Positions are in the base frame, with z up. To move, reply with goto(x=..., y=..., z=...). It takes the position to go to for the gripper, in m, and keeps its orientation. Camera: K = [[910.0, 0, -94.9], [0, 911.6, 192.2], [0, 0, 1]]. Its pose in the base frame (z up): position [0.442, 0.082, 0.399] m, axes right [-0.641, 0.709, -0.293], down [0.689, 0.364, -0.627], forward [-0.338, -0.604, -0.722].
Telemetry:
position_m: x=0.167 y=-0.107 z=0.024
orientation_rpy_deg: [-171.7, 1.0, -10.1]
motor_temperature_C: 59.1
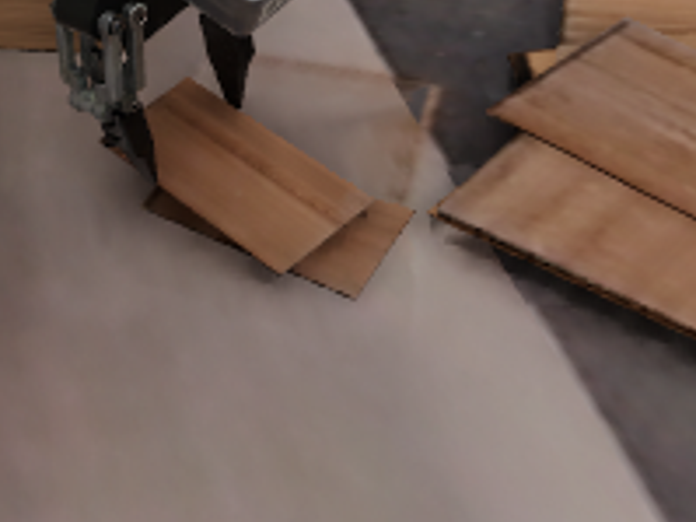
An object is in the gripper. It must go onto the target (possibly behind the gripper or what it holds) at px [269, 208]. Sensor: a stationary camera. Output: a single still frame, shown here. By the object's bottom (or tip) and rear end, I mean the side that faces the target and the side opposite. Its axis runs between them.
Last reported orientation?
[-171.7, 1.0, -10.1]
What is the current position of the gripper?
x=0.167 y=-0.107 z=0.024
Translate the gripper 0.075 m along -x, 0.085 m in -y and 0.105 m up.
goto(x=0.092, y=-0.192, z=0.129)
